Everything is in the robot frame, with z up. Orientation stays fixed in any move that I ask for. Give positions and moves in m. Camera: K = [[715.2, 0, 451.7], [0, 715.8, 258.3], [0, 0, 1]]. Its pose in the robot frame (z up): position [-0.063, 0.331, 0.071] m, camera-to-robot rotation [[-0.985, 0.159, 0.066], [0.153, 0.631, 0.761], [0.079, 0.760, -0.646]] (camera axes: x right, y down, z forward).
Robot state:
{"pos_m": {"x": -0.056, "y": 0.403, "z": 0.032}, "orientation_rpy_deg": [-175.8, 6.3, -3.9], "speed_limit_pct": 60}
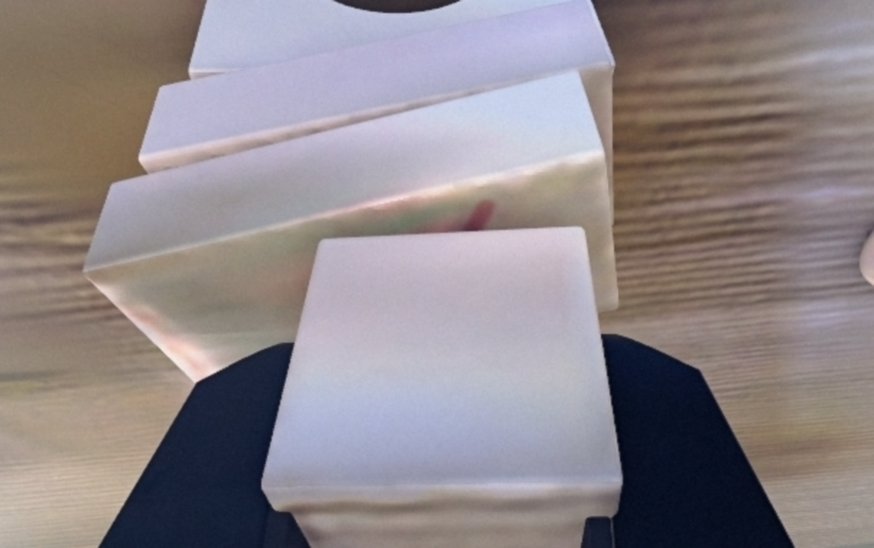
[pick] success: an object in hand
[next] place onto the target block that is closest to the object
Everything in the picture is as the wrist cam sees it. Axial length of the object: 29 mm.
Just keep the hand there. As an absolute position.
{"x": -0.056, "y": 0.403, "z": 0.032}
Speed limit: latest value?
60%
